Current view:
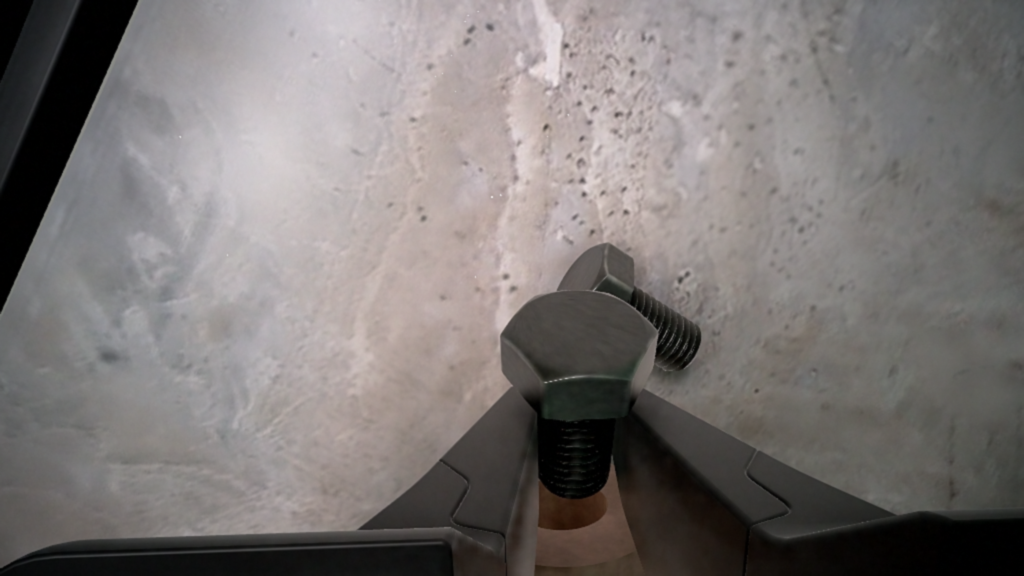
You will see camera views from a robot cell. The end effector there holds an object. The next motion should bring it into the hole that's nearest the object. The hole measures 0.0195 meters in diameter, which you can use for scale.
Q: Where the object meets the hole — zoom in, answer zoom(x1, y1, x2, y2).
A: zoom(310, 86, 800, 576)
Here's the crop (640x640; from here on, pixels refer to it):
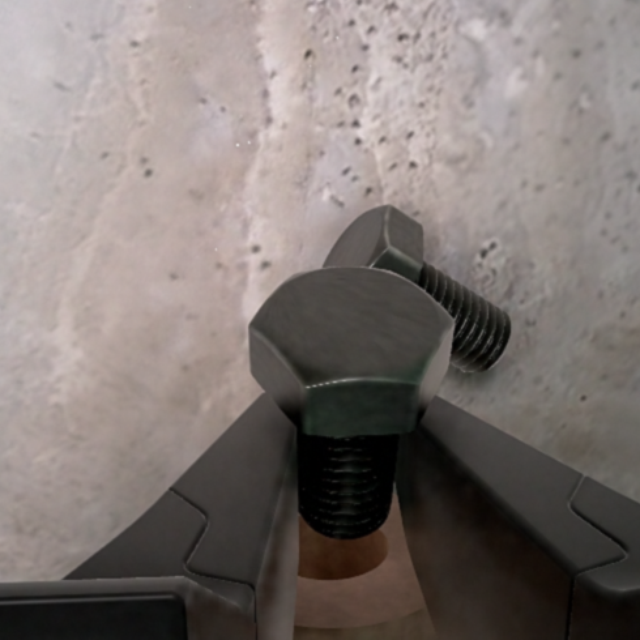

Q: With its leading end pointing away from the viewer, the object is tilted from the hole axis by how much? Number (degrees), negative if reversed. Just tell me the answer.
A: +23

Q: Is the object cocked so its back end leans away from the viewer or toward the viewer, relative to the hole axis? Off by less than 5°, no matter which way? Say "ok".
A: Toward

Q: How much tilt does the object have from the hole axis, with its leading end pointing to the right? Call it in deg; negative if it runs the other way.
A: -2

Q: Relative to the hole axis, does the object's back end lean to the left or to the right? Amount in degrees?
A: Right, 2°

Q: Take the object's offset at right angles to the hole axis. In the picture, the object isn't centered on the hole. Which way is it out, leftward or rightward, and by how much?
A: Rightward, 2.7 mm

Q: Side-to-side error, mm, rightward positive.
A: 2.7 mm

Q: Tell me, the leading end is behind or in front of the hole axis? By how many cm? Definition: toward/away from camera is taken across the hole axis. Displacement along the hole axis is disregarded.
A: In front, 1.00 cm

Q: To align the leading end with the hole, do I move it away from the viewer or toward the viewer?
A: Away
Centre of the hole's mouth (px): (326, 543)
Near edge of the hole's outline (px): (326, 580)
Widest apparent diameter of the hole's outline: 124 px
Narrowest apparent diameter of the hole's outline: 67 px
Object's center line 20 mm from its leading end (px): (349, 400)
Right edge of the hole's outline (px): (388, 544)
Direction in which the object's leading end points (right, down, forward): [0.02, 0.82, 0.57]
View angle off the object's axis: 39°
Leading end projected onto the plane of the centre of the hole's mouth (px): (344, 581)
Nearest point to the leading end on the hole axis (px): (325, 471)
